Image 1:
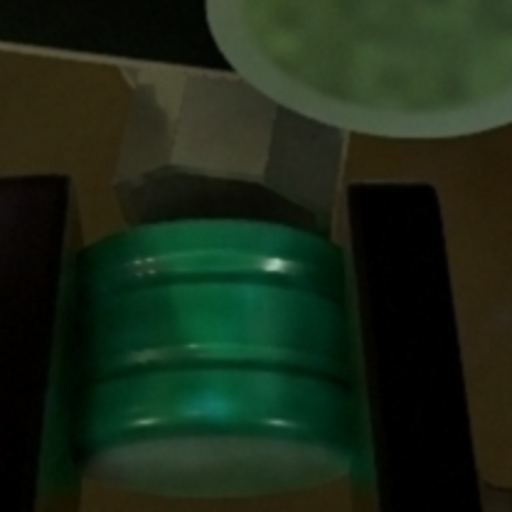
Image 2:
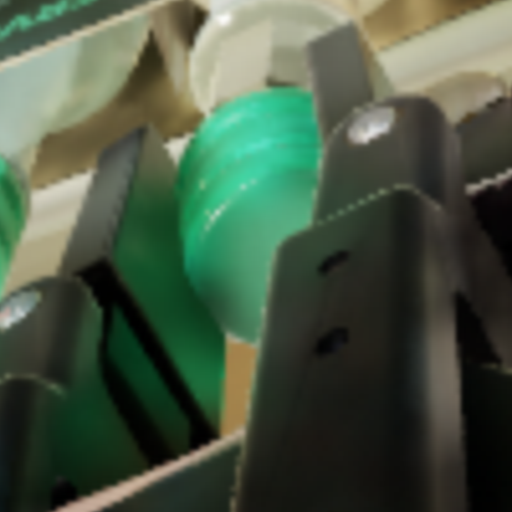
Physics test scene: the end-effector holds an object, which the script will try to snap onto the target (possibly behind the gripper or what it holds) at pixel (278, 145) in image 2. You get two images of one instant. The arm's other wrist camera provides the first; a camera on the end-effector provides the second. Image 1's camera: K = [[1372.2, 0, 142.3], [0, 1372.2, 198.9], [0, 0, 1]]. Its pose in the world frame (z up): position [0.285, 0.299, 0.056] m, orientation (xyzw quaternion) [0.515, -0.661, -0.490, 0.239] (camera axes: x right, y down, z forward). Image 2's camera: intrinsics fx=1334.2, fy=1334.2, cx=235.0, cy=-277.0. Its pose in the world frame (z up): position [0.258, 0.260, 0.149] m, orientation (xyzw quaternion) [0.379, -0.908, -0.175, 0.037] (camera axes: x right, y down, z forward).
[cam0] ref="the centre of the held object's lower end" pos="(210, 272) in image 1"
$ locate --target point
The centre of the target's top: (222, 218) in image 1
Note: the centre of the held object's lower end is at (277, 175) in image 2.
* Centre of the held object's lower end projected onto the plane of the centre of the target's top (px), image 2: (278, 148)
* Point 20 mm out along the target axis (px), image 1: (182, 438)
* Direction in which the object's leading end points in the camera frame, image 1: [0.02, -0.91, 0.41]
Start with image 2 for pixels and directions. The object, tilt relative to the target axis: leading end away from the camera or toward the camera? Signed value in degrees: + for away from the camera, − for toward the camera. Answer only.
4
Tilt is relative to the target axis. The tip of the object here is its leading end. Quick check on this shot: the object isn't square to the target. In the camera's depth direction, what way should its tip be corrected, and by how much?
Toward the camera, 4°
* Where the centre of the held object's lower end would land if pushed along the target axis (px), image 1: (219, 220)
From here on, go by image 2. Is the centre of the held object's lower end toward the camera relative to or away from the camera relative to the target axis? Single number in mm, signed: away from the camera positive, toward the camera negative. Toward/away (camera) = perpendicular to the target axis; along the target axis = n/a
0
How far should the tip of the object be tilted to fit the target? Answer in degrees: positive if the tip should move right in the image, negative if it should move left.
+9°
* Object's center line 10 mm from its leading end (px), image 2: (287, 226)
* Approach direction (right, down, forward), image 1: [0.19, -0.89, 0.40]
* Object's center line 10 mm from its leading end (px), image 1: (210, 384)
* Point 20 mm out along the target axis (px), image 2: (272, 258)
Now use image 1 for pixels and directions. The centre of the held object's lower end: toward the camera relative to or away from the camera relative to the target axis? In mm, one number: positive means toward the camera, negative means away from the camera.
0
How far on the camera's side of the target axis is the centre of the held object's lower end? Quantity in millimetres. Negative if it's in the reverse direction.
0
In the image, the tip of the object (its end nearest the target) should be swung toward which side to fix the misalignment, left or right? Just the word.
right
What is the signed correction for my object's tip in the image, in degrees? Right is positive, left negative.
10°
